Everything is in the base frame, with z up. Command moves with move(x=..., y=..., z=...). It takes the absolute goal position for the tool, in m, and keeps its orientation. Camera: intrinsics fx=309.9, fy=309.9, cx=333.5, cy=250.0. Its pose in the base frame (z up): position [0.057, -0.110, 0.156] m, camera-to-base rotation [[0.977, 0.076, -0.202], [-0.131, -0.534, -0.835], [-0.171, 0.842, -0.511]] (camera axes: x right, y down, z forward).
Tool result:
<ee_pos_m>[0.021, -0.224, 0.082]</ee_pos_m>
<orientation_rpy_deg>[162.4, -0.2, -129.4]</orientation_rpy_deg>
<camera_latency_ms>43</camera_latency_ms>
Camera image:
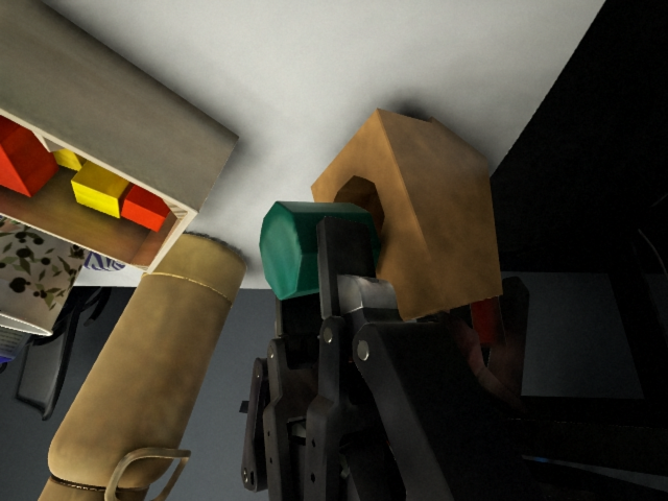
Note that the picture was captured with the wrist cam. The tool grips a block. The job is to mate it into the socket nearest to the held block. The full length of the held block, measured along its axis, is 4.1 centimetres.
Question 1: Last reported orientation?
[162.4, -0.2, -129.4]
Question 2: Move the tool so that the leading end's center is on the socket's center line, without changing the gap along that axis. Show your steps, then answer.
Now at [0.021, -0.224, 0.082]
Move by [-0.003, 0.006, -0.012]
x: 0.021 - 0.003 = 0.018
y: -0.224 + 0.006 = -0.218
z: 0.082 - 0.012 = 0.070
So: move(x=0.018, y=-0.218, z=0.070)
